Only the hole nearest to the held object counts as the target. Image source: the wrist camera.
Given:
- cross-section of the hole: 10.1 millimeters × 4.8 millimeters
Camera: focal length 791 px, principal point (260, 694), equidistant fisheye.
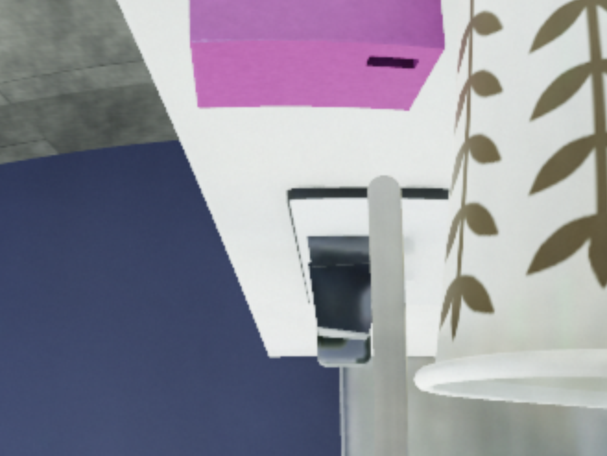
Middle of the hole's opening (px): (392, 62)
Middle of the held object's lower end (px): (383, 176)
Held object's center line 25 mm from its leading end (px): (388, 293)
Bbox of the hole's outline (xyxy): [365, 55, 419, 69]
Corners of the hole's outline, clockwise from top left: (369, 55), (419, 59), (414, 69), (365, 65)
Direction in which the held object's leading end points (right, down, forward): [-0.03, -0.94, -0.33]
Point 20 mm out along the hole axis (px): (398, 147)
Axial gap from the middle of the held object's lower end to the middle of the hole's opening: 25.5 mm
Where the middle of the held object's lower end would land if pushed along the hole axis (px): (376, 66)
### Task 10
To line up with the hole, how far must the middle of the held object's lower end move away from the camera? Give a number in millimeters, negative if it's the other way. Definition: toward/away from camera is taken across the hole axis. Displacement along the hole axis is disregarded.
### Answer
-1.9
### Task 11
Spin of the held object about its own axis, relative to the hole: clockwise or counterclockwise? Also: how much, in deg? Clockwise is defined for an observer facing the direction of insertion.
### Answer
Counterclockwise, 26 degrees
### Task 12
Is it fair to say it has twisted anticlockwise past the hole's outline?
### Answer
Yes
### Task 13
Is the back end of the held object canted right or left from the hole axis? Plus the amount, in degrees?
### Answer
0 degrees
